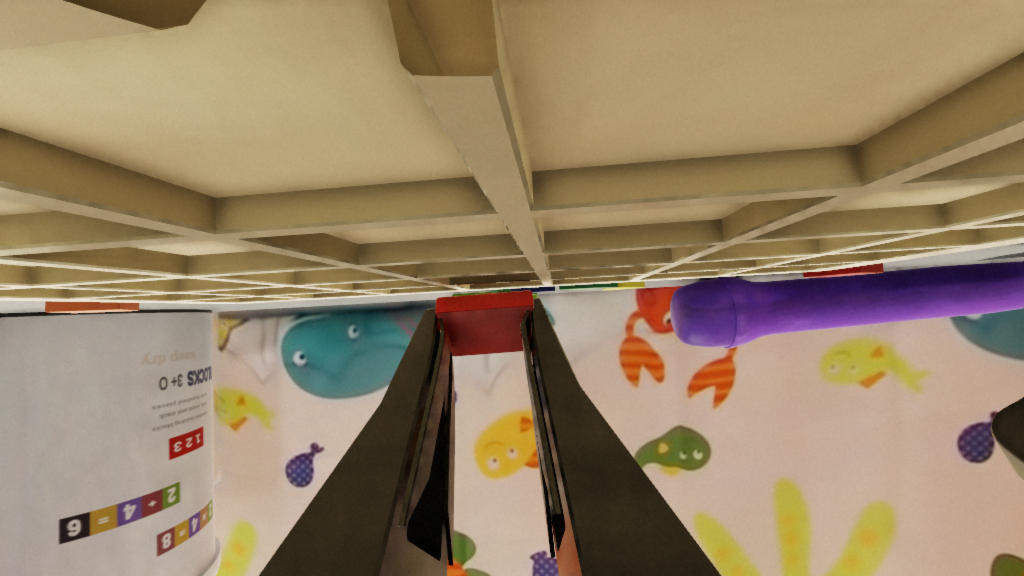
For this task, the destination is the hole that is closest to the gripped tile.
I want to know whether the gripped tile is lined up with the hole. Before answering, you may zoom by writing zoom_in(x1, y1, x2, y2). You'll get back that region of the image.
zoom_in(340, 250, 560, 470)
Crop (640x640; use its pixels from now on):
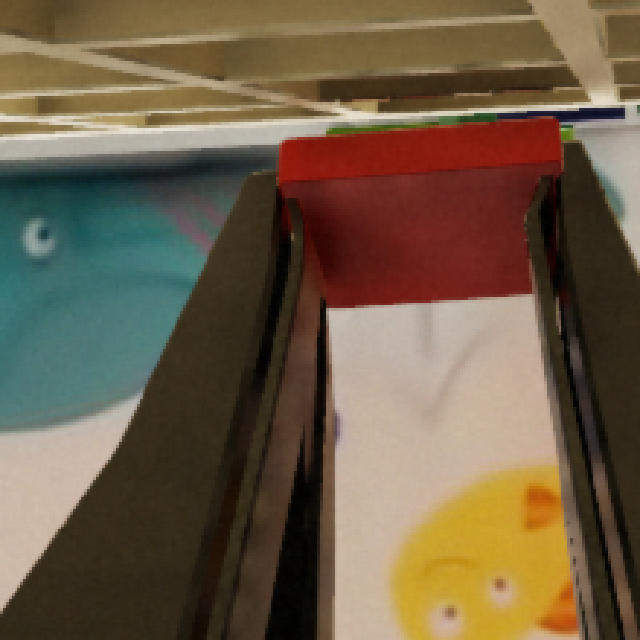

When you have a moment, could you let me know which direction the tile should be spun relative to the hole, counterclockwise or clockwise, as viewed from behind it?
Counterclockwise

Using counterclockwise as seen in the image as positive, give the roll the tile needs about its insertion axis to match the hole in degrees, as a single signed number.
4.1

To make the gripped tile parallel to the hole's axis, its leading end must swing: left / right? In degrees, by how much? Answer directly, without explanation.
1.0° left

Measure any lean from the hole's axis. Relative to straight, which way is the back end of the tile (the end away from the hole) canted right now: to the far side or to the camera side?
Camera side

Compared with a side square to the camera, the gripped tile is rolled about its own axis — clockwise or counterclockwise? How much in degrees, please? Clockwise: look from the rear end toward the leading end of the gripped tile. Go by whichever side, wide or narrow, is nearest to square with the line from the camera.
5.2° counterclockwise

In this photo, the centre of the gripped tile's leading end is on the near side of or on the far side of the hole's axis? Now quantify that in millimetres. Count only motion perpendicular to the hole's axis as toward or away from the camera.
Unclear from this view: probably between 8.0 mm to the far side and 23.0 mm to the far side. A closer look or another angle would help.

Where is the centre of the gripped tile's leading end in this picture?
(433, 198)

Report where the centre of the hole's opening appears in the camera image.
(426, 85)

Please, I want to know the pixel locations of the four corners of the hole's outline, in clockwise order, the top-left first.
(237, 84), (567, 64), (581, 86), (318, 101)

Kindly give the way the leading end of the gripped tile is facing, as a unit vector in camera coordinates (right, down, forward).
[-0.05, -0.82, 0.58]

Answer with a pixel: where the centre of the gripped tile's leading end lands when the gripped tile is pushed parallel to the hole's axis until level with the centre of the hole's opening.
(428, 93)
